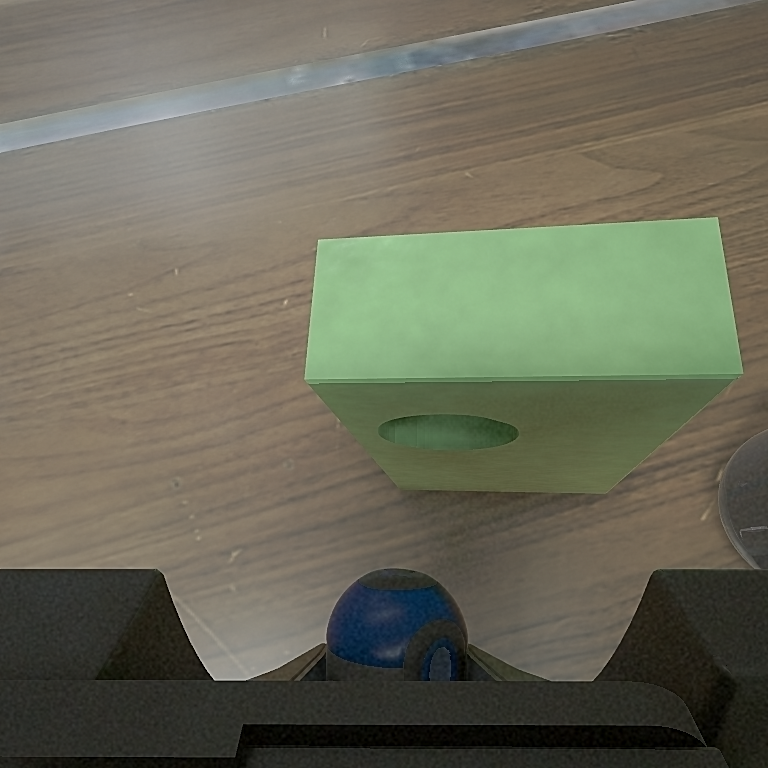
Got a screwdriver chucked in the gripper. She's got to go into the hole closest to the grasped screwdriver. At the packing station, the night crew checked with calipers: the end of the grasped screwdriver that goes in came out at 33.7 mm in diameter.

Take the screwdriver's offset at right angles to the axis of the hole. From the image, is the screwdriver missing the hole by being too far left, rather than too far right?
Yes
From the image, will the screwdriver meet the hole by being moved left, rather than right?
No
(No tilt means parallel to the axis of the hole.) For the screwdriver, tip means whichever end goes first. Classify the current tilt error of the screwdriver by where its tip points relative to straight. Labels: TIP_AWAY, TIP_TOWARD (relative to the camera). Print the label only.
TIP_TOWARD
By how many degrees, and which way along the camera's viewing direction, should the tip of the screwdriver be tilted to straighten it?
14° away from the camera
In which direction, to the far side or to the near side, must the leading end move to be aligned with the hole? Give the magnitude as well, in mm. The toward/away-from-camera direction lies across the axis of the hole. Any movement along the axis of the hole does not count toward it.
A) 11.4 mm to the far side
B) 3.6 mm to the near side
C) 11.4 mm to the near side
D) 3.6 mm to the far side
B
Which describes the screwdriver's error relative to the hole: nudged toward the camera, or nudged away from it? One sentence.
It's nudged away from the camera.
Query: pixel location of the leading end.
[398, 572]
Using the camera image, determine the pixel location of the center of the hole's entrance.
[447, 434]
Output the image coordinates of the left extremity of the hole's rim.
[376, 431]
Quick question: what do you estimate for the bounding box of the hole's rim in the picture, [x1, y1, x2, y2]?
[377, 414, 519, 450]
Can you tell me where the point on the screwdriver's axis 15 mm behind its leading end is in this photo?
[397, 636]
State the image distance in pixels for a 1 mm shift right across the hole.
4.0
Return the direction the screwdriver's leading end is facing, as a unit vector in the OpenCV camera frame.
[0.03, -1.00, 0.09]
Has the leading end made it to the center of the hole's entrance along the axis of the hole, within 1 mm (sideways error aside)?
No
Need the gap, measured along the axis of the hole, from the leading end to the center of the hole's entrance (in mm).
33.7 mm
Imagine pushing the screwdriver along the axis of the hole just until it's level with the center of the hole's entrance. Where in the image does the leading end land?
[403, 436]
